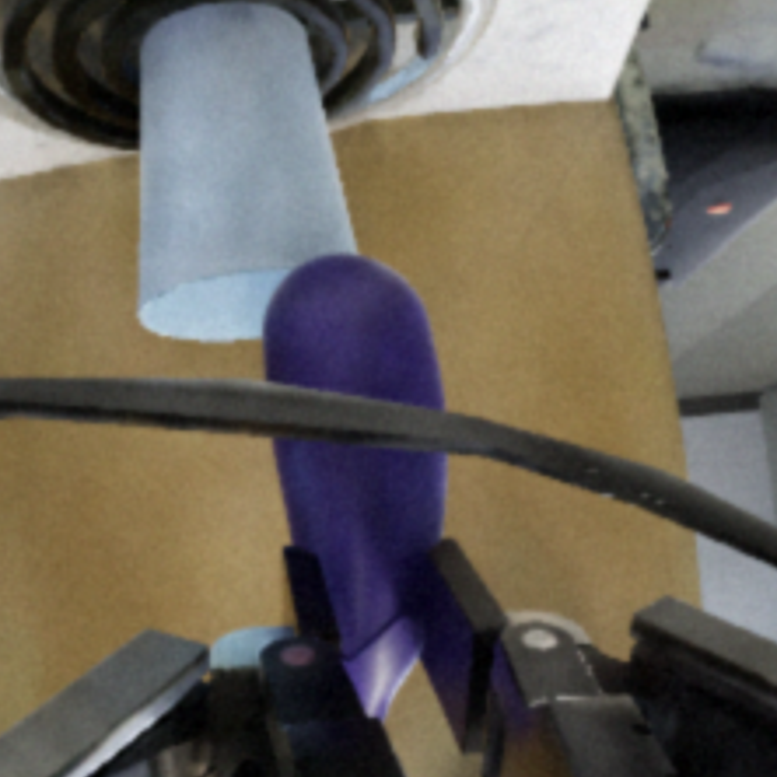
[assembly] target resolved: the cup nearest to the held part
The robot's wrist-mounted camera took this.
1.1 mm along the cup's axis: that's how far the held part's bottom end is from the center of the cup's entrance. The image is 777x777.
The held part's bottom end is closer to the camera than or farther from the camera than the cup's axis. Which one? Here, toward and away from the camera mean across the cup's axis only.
closer
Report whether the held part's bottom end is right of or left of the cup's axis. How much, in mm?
right, 17.0 mm
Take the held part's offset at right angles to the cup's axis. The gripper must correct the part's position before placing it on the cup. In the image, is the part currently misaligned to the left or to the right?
To the right
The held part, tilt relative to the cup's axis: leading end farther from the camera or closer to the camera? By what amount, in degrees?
closer, 5°
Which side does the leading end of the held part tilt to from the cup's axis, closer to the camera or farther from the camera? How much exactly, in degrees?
closer, 5°
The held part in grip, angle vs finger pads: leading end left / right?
left
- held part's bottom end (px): (334, 255)
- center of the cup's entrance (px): (253, 308)
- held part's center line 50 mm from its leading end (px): (366, 532)
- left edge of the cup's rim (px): (144, 321)
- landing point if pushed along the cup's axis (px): (333, 249)
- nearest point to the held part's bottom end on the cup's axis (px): (253, 313)
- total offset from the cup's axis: 35.0 mm
